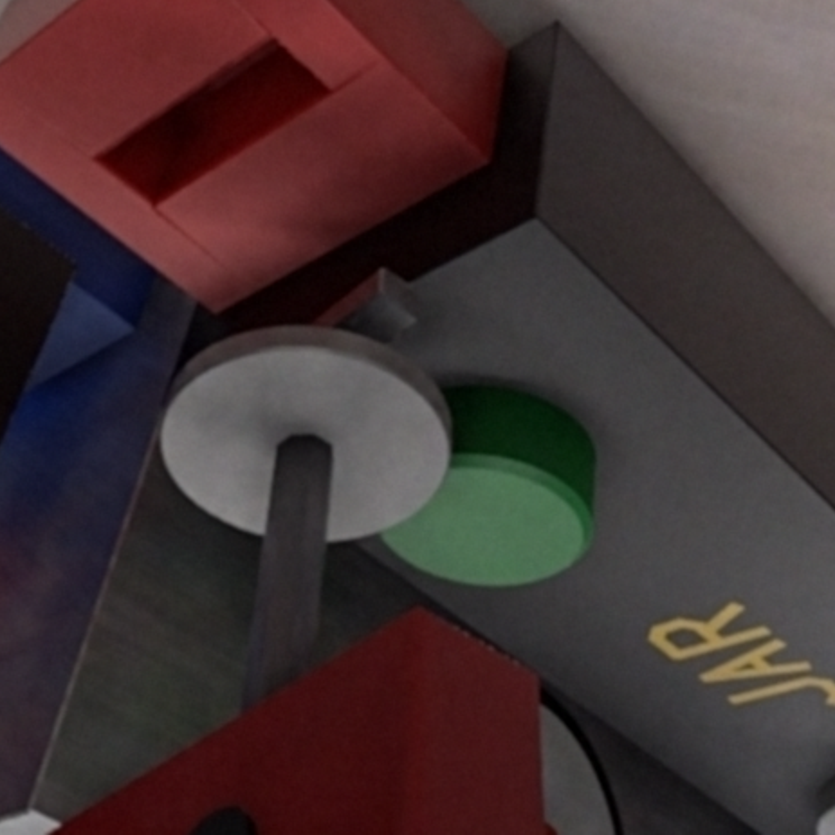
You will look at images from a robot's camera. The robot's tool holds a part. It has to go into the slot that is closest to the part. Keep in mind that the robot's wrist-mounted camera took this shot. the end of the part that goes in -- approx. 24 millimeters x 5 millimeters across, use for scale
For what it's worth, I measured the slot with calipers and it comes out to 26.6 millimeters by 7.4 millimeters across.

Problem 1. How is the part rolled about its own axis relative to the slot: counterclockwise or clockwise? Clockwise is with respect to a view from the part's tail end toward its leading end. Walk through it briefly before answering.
Across its leading end, its midline runs from (301, 323) to (336, 346)
Matched to the slot, that would run from (302, 322) to (334, 347)
So it's rolled about 6° counterclockwise
Answer: counterclockwise
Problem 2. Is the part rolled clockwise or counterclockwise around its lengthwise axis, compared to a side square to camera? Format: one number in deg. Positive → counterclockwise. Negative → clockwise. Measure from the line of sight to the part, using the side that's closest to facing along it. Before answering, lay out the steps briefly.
Across its leading end, its midline runs from (301, 323) to (336, 346)
Square to the camera, that would run from (295, 332) to (342, 337)
So it's rolled about 36° clockwise
Answer: -36
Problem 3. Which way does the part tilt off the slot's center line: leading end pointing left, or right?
left
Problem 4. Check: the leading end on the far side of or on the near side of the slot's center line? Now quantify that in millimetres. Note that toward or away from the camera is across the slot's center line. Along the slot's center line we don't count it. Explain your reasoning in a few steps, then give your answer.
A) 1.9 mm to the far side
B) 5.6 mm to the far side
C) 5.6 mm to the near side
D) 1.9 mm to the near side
Leading end at (318, 335), slot at (207, 126)
Gap along the axis ≈ 17.5 mm
Pushed straight in, it lands at (349, 211)
Its miss has a component of 38.6 px to the far side
Scale that way ≈ 6.91 px/mm
Offset = 38.6 / 6.91 = 5.6 mm
Answer: B
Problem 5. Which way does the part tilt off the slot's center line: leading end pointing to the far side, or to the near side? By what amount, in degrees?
far side, 7°
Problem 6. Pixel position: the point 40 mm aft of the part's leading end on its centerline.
(276, 706)
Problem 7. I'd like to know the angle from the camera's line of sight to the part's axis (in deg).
44°
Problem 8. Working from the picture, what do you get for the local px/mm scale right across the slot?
10.0
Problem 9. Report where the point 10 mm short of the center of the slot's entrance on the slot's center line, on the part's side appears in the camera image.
(182, 193)
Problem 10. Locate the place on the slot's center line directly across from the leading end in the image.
(161, 248)
